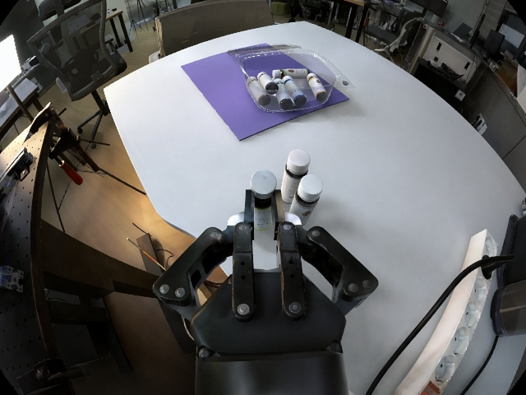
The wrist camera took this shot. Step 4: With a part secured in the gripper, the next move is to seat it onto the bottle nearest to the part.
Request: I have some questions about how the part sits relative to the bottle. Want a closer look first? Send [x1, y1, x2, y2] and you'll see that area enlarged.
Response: [210, 130, 310, 230]
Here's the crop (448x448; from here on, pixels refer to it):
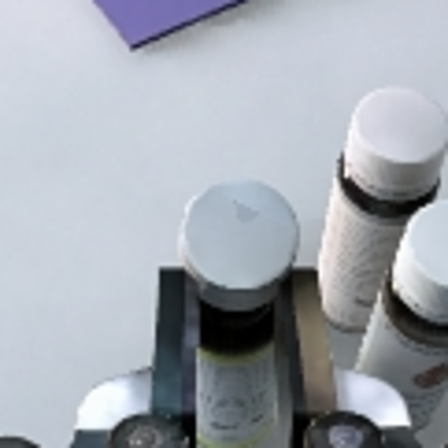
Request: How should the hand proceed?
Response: Tilt the part's top 14° away from the viewer, pivoting on its bottom. Then guide it straight on.
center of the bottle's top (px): (234, 278)
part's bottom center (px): (236, 255)
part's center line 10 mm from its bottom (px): (239, 239)
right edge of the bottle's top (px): (275, 281)
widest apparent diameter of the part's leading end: 114 px
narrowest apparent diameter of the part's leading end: 108 px
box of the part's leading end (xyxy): [179, 202, 293, 311]
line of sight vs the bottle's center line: 30°
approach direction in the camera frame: [-0.03, 0.47, 0.88]
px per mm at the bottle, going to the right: 5.1
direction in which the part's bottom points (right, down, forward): [-0.04, 0.25, 0.97]
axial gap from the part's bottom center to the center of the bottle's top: 8.1 mm
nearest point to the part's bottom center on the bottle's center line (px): (235, 257)
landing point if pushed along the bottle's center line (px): (235, 277)
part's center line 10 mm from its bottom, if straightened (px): (238, 227)
